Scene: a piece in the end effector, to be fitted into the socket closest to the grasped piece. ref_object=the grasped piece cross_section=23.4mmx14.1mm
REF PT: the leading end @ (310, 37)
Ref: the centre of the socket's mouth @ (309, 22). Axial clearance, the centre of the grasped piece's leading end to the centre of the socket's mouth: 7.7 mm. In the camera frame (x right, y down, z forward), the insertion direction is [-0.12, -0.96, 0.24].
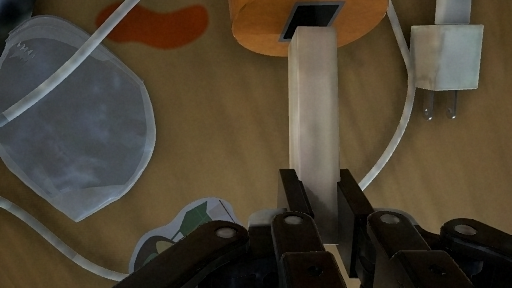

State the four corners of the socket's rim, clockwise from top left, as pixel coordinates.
(298, 5), (339, 4), (319, 37), (282, 39)

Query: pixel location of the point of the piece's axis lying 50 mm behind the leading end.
(313, 171)

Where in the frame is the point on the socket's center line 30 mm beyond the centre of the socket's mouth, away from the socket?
(321, 96)

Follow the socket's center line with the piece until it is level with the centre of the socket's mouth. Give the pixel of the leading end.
(307, 18)

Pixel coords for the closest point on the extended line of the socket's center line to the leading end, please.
(312, 41)

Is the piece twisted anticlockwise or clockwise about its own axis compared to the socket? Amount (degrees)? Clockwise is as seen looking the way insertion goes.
anticlockwise, 6°

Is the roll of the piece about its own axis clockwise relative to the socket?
no

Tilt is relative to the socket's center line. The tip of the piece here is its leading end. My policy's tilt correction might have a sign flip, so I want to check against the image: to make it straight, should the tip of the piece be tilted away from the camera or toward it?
The tip should be tilted away from the camera.

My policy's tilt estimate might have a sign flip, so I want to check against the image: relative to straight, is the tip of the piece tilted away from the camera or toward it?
The tip is tilted toward the camera.

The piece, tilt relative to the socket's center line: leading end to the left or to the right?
right

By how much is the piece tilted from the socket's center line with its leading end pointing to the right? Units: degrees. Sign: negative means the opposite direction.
8

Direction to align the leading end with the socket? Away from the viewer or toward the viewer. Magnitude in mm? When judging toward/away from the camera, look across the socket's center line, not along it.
away, 3.5 mm

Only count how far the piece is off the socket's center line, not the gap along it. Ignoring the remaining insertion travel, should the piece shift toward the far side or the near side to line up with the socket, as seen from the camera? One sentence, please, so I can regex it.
It should shift toward the far side.

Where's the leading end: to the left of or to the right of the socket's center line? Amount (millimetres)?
left, 0.5 mm

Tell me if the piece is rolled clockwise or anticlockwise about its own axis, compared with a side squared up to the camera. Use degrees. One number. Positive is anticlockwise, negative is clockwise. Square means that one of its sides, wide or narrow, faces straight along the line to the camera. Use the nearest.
-11

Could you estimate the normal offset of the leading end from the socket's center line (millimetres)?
3.5 mm
